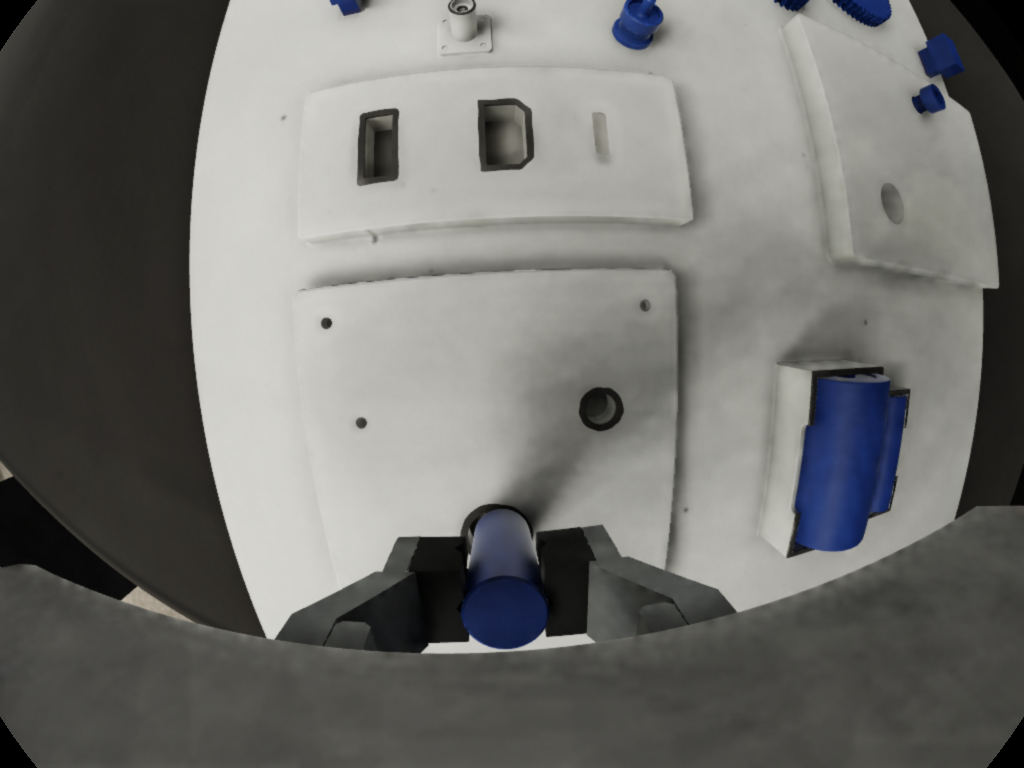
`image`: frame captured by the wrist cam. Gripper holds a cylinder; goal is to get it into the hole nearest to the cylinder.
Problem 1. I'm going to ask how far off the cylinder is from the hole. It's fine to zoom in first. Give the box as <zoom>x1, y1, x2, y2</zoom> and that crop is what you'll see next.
<zoom>390, 450, 650, 710</zoom>
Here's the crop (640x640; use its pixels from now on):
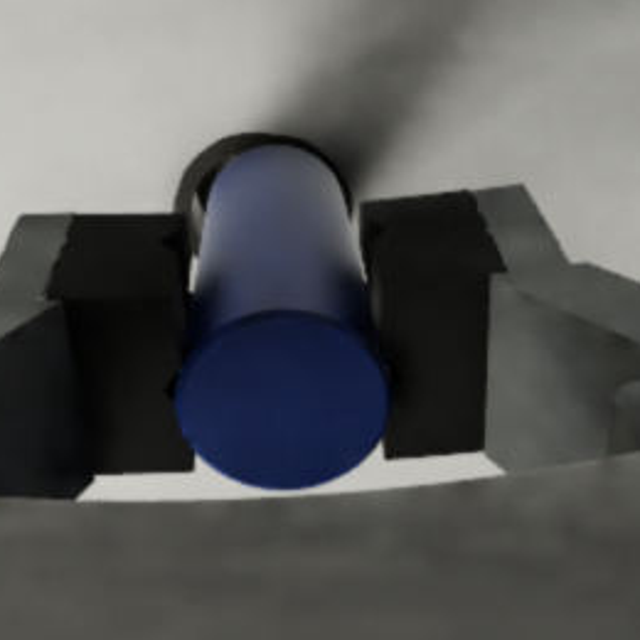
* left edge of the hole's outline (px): (191, 213)
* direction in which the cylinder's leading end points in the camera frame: [-0.04, 0.04, 1.00]
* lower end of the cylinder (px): (275, 208)
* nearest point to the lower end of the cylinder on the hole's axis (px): (263, 224)
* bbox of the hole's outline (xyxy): [192, 149, 336, 272]
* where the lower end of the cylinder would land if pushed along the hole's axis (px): (275, 196)
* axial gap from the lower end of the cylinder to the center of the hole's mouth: 3 mm
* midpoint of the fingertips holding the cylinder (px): (277, 266)
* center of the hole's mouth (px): (263, 212)

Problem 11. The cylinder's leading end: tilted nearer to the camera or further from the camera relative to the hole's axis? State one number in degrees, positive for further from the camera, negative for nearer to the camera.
11.1

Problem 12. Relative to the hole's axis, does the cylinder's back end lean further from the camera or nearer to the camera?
nearer
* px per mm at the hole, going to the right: 8.1

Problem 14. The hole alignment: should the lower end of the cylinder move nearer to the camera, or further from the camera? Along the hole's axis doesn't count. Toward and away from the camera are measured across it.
further

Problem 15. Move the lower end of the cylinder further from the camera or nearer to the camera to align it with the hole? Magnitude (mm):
2 mm further
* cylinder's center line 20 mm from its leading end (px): (278, 267)

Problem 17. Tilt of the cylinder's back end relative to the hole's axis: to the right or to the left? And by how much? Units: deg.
0.1° left
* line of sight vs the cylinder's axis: 18.0°

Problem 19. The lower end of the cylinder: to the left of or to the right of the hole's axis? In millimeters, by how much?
1 mm right

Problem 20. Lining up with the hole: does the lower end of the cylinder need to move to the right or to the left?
left
